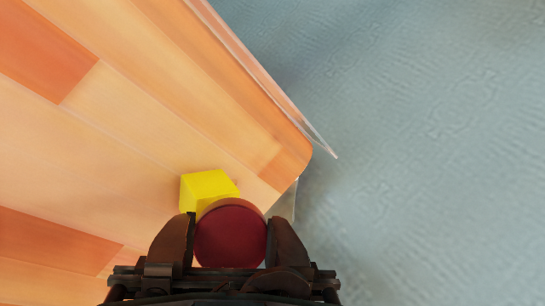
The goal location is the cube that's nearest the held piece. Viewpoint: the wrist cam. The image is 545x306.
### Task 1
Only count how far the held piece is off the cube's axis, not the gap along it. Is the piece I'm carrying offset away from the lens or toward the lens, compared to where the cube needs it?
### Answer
It's offset toward the lens.

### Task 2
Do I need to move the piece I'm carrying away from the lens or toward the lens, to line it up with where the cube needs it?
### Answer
I need to move it away from the lens.

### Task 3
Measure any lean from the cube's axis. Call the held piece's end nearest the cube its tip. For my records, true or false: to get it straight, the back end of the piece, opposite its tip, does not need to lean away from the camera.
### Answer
False

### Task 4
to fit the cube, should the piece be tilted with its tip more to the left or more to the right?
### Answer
left

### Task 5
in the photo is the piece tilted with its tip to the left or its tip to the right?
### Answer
right

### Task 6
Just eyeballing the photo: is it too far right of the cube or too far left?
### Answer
It's too far right.
